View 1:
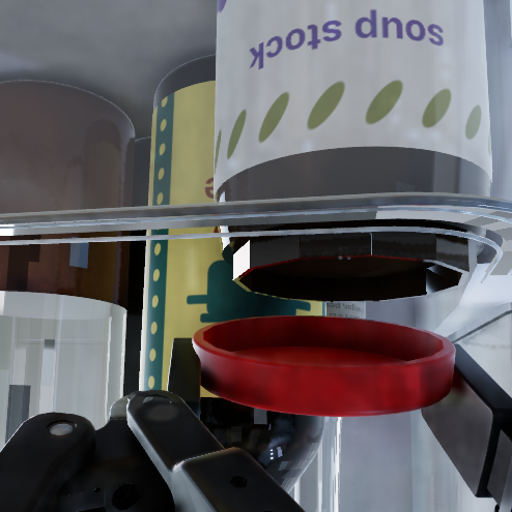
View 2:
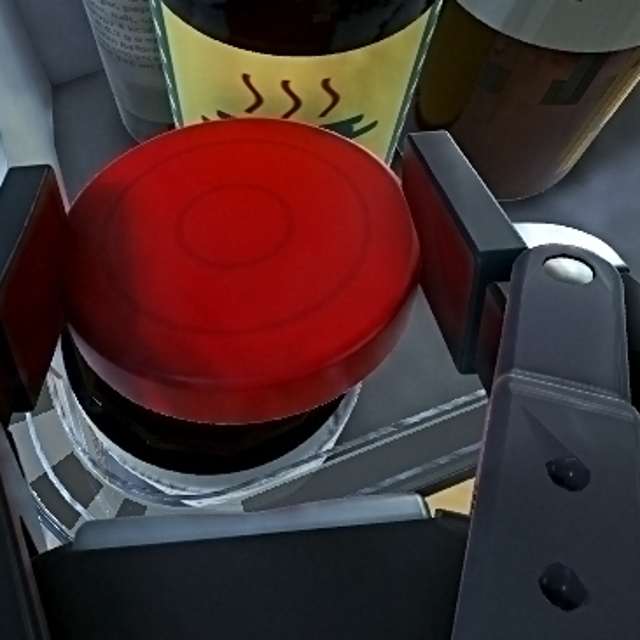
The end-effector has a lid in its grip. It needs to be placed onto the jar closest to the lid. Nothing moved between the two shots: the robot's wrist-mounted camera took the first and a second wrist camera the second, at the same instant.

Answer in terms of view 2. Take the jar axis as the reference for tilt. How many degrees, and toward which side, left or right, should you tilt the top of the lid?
1.6 degrees, right
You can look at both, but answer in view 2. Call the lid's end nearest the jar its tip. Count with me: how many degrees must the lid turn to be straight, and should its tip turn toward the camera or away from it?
18.4 degrees, away from the camera.
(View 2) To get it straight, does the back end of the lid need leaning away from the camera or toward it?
Toward the camera
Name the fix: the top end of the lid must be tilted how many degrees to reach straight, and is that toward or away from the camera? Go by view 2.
18.4 degrees toward the camera
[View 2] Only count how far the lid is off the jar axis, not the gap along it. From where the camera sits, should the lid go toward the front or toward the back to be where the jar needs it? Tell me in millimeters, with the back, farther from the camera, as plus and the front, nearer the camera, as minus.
-1.4 mm
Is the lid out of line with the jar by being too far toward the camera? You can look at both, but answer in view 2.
No
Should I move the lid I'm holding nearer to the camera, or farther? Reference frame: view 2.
I should move it nearer.
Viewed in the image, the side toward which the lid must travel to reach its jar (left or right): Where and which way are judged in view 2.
Left
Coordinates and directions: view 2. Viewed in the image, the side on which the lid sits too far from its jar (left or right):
Right
